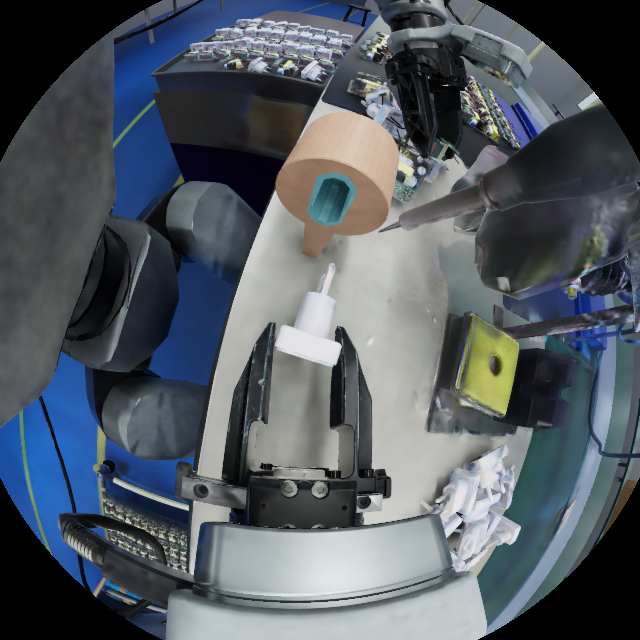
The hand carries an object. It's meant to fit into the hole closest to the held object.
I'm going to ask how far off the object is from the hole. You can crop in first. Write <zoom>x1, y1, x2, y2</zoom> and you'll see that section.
<zoom>120, 110, 420, 410</zoom>
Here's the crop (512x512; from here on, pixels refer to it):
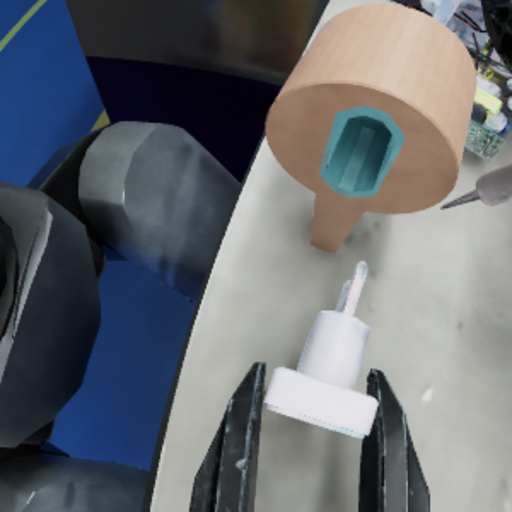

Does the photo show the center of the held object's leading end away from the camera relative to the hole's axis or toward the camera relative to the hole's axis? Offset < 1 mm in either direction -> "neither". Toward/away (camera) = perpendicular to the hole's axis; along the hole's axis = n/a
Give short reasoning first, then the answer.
Leading end at [356, 272], hole at [357, 158]
Gap along the axis ≈ 24.2 mm
Pushed straight in, it lands at [376, 211]
Its miss has a component of 43.6 px away from the camera
Scale that way ≈ 1.79 px/mm
Offset = 43.6 / 1.79 = 24.4 mm
Answer: Away
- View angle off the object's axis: 68°
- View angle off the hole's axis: 52°
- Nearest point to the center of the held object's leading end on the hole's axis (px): [331, 226]
